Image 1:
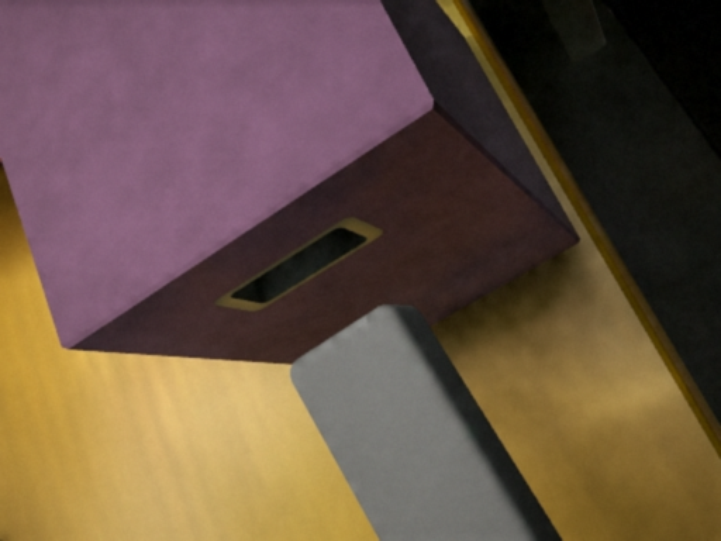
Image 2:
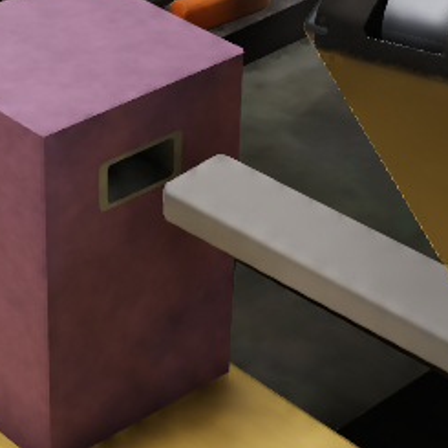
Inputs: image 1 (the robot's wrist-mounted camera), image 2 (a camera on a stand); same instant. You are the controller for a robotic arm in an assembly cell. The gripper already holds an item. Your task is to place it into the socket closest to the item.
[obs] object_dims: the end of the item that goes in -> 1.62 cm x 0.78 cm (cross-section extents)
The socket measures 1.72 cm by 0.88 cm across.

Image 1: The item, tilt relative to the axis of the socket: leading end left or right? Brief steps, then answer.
Leading end at (345, 331)
20 mm back along its center line: (432, 481)
If it were straight, that would be at (415, 489)
The difference has a component of 18.3 px right
At about 8.97 px/mm, that's 18.3 / 8.97 = 2.0 mm
Its rear end leans asin(2.0 / 20) = 6° that way, so its leading end points left
Answer: left
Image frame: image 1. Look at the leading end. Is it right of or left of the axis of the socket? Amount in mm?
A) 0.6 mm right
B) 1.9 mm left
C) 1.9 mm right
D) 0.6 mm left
C
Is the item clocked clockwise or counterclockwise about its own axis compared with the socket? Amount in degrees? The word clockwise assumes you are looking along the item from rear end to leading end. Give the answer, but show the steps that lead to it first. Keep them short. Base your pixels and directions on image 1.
Across its leading end, its midline runs from (299, 366) to (393, 294)
Matched to the socket, that would run from (296, 366) to (395, 294)
So it's rolled about 5° counterclockwise
Answer: counterclockwise, 5°
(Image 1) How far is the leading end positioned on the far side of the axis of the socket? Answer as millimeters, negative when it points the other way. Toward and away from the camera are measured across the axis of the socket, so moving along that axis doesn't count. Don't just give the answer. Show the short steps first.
Image 1: leading end at (345, 331), socket at (299, 267)
Image 2: leading end at (187, 183), socket at (141, 170)
Let g be the gap along the axis, d the offset away from image 1's camera, and s the offset to the right in image 1
s ≈ 1.9 mm
In image 1 it looks 9.2 mm out along the axis: 0.94 g + 0.35 d = 9.2
In image 2 it looks -2.3 mm across the axis (down is positive): 0.94 d - 0.34 s = -2.3
Solving: g = 10.4 mm, d = -1.8 mm
Answer: -1.8
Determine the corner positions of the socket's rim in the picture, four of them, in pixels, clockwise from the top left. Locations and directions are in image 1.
(227, 297), (339, 226), (370, 238), (264, 304)
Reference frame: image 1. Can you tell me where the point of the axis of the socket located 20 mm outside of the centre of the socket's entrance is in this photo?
(363, 413)
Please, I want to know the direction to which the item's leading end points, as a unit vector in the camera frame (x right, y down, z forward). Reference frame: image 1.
[-0.49, -0.81, 0.31]
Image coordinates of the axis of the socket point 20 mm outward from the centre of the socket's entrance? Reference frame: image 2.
(212, 212)
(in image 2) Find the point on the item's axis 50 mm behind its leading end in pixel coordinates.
(401, 297)
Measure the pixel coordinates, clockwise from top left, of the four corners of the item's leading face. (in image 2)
(159, 185), (214, 149), (214, 181), (159, 218)
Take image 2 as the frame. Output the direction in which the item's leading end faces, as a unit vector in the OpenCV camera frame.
[-0.70, -0.41, 0.59]
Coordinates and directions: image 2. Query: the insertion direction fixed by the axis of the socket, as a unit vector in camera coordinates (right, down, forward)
[-0.62, -0.41, 0.66]
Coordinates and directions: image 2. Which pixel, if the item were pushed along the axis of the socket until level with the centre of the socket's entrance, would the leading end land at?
(150, 162)
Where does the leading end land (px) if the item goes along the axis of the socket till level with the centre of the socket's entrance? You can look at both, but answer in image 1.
(311, 256)
